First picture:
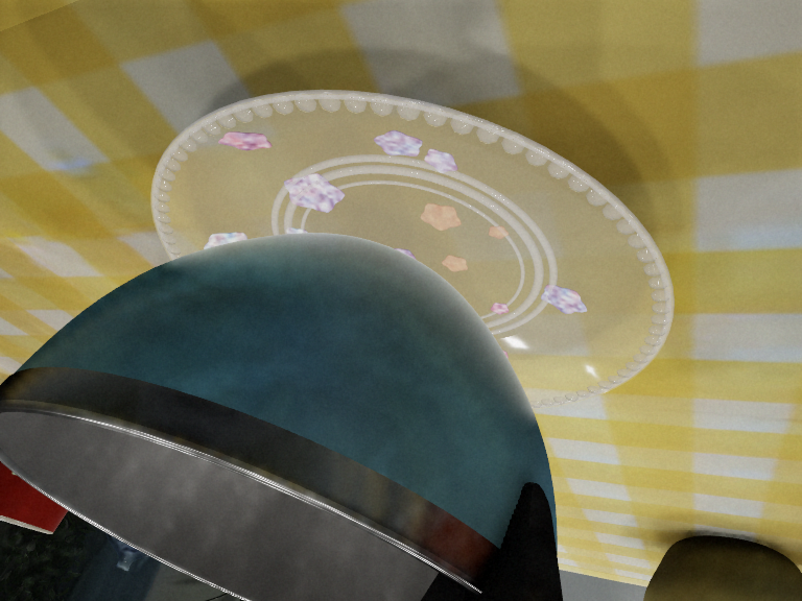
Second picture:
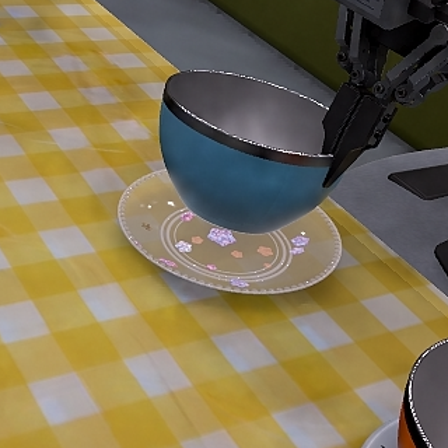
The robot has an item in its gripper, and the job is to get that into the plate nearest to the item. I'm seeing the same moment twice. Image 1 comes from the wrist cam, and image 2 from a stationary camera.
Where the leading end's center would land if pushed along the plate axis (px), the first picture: (375, 299)
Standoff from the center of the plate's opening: 7.4 mm
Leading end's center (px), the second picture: (230, 207)
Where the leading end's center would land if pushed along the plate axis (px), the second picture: (228, 216)
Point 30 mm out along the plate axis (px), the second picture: (239, 182)
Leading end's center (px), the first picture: (368, 321)
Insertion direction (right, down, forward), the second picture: [-0.17, 0.88, 0.45]
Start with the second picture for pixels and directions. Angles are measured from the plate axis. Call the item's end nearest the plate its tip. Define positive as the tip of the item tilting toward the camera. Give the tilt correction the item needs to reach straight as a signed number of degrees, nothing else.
-6
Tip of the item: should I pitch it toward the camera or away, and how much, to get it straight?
Away, 6°
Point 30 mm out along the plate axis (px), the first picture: (369, 399)
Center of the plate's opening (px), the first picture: (397, 304)
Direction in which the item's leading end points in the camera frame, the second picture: [-0.27, 0.89, 0.36]
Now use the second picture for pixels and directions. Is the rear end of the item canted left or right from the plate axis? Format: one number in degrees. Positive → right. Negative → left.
5
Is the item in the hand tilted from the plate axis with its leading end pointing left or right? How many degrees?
5° left
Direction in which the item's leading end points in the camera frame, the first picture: [0.32, -0.74, 0.59]
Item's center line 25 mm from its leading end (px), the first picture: (334, 395)
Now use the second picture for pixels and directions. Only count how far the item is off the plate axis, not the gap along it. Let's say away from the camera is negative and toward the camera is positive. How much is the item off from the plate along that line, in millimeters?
-6.3 mm
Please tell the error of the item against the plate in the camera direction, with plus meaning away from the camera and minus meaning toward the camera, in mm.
+6.3 mm
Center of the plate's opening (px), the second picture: (230, 222)
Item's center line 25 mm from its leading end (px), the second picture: (242, 172)
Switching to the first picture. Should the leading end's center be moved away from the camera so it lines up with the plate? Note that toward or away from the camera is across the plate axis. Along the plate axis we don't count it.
No
